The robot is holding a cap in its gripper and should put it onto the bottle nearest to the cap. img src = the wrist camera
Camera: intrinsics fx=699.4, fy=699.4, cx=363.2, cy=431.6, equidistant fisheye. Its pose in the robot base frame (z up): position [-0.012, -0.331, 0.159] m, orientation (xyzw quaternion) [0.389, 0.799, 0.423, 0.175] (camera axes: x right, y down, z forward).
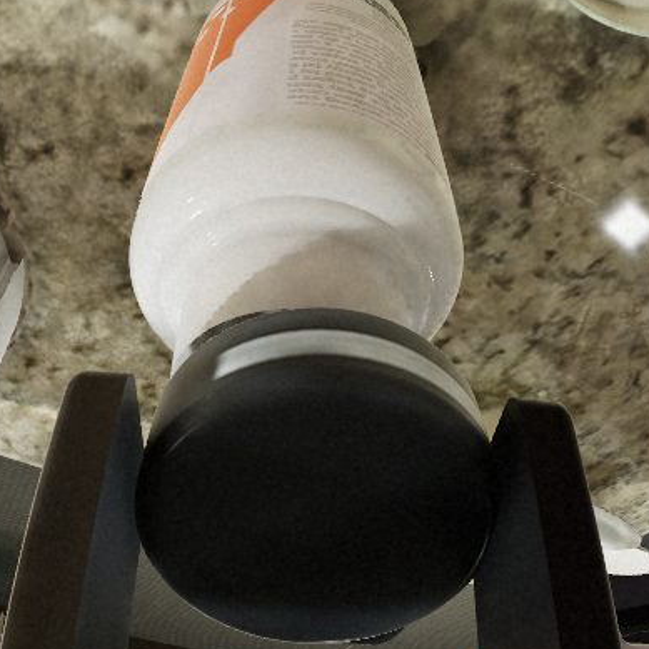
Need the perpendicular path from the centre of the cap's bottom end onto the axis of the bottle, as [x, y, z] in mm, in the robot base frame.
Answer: [1.2, -2.8, 0.0]
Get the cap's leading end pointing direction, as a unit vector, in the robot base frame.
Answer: [0.25, 0.18, -0.95]
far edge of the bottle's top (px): (294,466)
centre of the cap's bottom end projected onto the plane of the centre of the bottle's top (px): (316,401)
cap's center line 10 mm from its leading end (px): (319,512)
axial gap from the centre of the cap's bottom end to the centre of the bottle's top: 8 mm
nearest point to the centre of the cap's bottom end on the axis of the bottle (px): (292,452)
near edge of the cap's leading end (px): (319,304)
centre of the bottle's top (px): (293,398)
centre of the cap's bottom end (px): (317,455)
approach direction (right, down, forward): [-0.05, -0.81, 0.58]
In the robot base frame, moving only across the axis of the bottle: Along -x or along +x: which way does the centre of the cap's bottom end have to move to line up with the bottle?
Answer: +x
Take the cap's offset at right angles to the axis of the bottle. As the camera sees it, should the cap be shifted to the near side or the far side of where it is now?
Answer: the near side
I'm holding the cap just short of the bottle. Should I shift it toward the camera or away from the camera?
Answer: I should shift it toward the camera.
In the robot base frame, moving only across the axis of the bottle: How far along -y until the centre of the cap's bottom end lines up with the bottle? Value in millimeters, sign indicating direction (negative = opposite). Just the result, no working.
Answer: 3
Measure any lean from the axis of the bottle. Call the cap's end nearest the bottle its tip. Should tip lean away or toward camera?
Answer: toward
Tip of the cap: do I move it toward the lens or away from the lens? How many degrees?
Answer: Toward the lens, 18°
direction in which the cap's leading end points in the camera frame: [-0.07, -0.59, 0.80]
